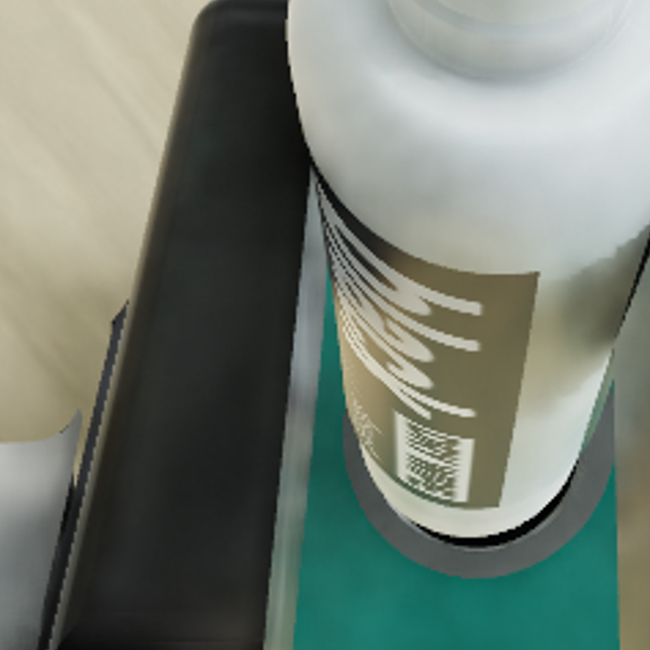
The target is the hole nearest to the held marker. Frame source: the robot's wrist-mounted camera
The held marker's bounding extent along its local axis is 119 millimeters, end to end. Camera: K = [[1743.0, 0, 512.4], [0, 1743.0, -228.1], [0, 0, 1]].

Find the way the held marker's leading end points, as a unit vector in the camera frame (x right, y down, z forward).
[-0.04, 0.50, 0.86]

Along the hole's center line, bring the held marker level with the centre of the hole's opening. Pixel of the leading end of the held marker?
[470, 426]

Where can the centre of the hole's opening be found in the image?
[480, 428]

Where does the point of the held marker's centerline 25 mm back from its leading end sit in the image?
[477, 352]

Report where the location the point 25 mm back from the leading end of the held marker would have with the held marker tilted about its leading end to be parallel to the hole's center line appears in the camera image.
[471, 397]

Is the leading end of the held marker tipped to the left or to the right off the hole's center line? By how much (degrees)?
1.0° left

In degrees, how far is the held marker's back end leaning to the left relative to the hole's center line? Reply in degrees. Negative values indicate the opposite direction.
-1.0

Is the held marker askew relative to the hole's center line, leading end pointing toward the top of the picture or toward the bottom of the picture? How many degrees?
6.8° down

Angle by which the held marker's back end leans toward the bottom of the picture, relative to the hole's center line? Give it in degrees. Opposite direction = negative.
-6.8

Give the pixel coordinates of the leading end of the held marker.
[470, 416]

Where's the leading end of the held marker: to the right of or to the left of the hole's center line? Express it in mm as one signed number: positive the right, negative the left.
-0.9

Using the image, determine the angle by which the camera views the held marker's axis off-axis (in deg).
9.8

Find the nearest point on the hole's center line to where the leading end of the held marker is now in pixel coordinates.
[481, 419]
